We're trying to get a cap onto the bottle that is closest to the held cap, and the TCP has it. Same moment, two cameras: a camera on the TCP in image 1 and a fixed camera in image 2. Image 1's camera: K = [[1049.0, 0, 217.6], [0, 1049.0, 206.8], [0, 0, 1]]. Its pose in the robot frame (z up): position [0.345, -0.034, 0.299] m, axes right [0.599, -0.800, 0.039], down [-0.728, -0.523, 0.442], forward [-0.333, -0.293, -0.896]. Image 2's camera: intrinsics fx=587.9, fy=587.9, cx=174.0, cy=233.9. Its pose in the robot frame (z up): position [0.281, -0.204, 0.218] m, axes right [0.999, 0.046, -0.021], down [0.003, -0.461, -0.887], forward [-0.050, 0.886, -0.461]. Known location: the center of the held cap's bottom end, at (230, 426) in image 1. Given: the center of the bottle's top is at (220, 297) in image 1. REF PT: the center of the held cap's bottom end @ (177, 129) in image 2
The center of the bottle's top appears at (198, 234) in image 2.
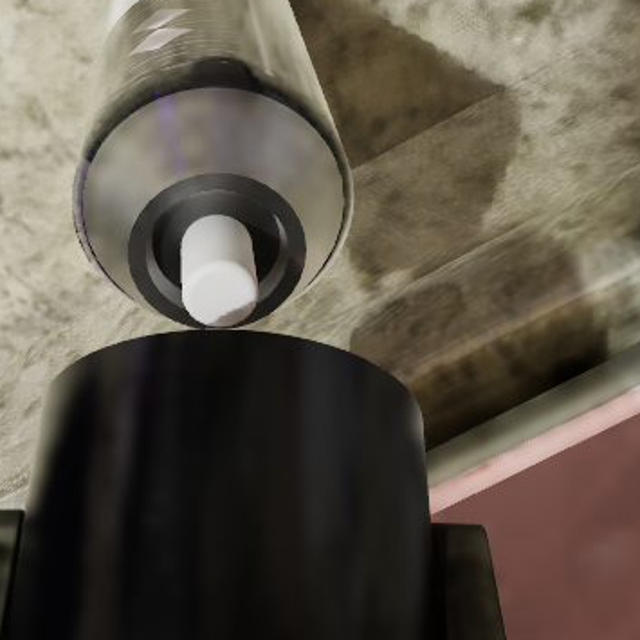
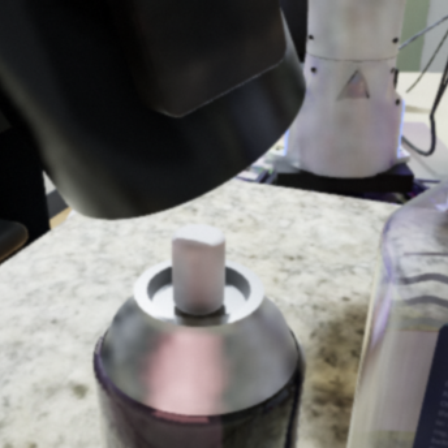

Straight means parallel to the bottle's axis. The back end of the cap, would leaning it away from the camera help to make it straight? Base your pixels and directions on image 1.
No
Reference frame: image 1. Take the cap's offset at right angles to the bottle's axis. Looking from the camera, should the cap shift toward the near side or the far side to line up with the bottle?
Near side
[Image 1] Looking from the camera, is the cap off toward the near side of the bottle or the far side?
Far side
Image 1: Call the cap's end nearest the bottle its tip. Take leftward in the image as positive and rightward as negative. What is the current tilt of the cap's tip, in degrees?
-6°
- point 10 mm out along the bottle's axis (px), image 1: (223, 333)
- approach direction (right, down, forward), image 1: [-0.04, -0.44, 0.90]
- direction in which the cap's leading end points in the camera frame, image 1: [0.04, -0.79, 0.62]
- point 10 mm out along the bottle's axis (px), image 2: (198, 192)
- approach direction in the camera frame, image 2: [0.02, 0.89, 0.46]
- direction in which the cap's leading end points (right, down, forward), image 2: [0.42, 0.71, 0.57]
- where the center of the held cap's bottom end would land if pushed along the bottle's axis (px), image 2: (179, 241)
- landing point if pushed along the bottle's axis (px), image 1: (222, 327)
